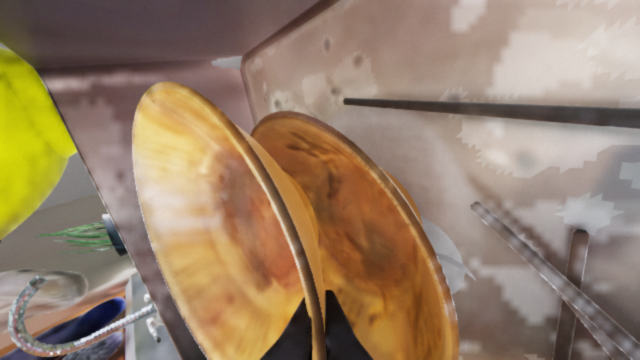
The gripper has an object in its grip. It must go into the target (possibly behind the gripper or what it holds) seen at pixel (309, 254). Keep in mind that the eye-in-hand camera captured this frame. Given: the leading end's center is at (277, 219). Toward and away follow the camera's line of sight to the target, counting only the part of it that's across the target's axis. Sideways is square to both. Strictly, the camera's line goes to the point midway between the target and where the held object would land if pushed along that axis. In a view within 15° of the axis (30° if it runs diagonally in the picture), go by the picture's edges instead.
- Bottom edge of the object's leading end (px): (303, 268)
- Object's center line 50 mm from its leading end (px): (208, 251)
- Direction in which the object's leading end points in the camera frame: [0.63, -0.24, 0.74]
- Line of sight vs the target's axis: 66 degrees
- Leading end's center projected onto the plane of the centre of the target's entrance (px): (290, 212)
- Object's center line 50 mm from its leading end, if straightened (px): (205, 254)

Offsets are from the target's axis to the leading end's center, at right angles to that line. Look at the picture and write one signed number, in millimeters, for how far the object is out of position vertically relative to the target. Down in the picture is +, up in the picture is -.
-33.3 mm

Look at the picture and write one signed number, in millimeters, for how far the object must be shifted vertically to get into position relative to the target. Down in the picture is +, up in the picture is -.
+33.3 mm

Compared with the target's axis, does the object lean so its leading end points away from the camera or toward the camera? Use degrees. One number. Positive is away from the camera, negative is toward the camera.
13
